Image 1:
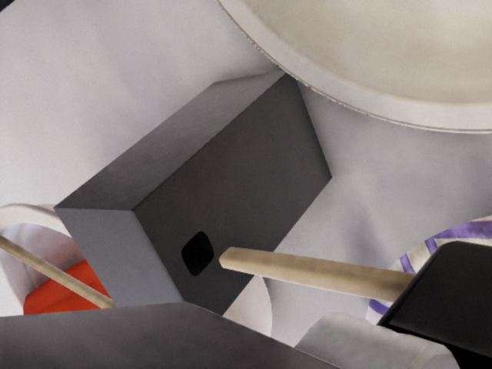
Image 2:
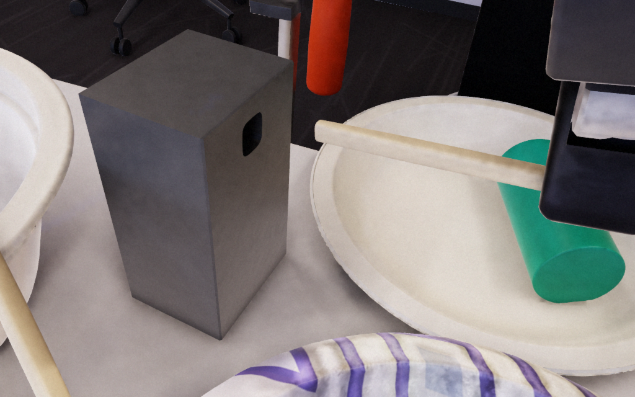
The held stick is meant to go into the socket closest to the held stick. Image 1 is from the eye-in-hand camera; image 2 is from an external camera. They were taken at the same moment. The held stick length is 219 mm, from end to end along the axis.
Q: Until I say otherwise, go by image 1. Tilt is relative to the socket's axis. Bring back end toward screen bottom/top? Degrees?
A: Toward screen top, 2°

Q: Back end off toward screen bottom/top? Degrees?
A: Toward screen bottom, 2°

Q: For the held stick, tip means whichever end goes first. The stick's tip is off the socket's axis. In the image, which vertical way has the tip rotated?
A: Up

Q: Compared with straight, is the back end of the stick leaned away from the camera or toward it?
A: Toward the camera

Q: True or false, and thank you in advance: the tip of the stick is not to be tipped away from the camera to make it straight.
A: True

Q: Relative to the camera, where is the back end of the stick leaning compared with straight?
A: Toward the camera

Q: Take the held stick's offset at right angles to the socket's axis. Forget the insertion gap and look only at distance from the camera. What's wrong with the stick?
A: Too close to the camera.

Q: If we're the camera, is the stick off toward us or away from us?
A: toward us

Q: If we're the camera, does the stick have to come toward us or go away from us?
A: away from us
